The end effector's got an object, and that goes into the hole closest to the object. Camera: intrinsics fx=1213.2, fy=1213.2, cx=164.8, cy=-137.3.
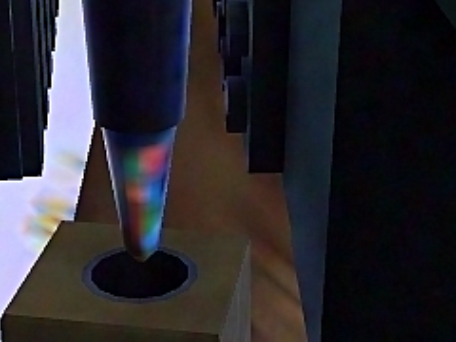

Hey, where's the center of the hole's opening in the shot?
(139, 273)
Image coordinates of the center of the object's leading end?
(141, 259)
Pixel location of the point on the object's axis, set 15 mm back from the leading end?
(139, 141)
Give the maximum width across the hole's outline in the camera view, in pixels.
97
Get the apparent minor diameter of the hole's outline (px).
49
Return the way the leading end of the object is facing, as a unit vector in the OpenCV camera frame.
[0.01, 0.97, 0.24]
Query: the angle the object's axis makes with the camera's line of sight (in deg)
58
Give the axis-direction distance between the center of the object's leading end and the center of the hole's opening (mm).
2.5
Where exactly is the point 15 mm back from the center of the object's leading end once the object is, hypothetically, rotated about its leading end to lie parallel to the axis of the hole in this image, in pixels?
(138, 137)
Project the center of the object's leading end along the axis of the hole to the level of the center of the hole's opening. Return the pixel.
(141, 280)
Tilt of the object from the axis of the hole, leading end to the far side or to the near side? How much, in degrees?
4 degrees to the far side
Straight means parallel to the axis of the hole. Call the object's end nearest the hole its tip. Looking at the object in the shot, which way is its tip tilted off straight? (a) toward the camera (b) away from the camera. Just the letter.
b
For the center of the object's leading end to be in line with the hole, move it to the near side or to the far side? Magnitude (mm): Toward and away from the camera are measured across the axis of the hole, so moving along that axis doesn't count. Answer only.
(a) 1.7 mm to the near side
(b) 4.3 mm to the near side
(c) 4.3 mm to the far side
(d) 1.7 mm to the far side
d
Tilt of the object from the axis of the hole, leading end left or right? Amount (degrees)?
0 degrees
